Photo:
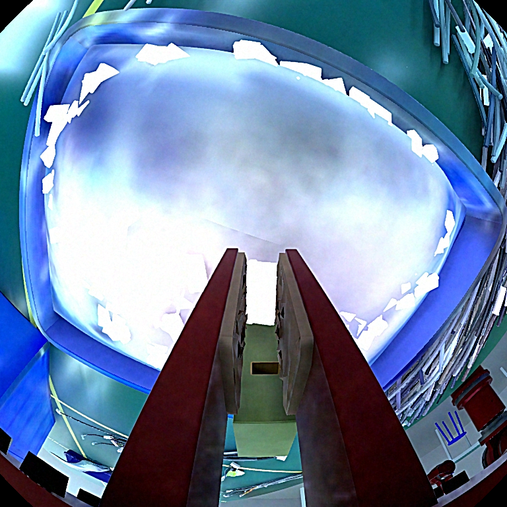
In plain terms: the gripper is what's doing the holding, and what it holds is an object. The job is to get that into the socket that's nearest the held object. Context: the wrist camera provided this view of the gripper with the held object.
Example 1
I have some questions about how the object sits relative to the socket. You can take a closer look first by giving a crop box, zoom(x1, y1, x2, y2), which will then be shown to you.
zoom(140, 220, 330, 410)
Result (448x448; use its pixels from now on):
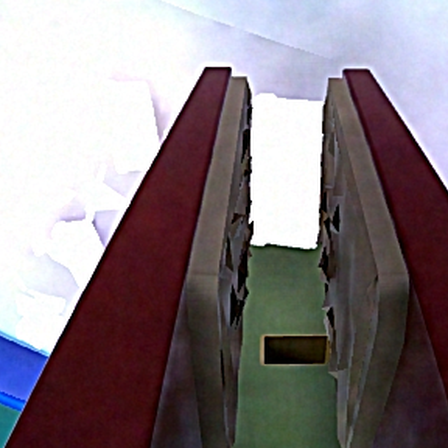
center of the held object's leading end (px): (285, 241)
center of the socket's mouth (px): (296, 349)
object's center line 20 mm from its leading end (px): (288, 103)
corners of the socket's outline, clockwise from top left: (263, 336), (328, 335), (331, 363), (263, 364)
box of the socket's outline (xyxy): [263, 335, 331, 364]
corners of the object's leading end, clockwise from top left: (258, 229), (322, 238), (314, 254), (247, 244)
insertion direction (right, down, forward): [0.00, 0.93, 0.37]
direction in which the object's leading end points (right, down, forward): [-0.01, 0.98, 0.18]
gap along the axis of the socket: 20.0 mm
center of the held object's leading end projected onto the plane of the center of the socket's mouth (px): (282, 334)

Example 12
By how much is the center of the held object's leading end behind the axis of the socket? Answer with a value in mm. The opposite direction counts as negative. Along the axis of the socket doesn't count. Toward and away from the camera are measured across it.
3.2

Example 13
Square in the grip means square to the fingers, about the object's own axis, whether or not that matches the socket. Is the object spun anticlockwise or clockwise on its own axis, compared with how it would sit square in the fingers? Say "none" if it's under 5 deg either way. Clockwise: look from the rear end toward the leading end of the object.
clockwise

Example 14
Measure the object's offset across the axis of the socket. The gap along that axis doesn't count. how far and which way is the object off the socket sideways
2.4 mm left

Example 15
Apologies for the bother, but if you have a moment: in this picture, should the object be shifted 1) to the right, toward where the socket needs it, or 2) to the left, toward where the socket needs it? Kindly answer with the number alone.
1

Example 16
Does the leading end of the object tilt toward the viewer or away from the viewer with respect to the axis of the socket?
toward

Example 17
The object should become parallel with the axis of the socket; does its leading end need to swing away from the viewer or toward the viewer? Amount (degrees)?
away, 12 deg

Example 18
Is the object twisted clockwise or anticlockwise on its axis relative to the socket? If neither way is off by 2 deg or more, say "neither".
clockwise

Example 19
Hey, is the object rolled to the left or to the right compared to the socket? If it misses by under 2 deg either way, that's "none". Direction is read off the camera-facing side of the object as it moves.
left
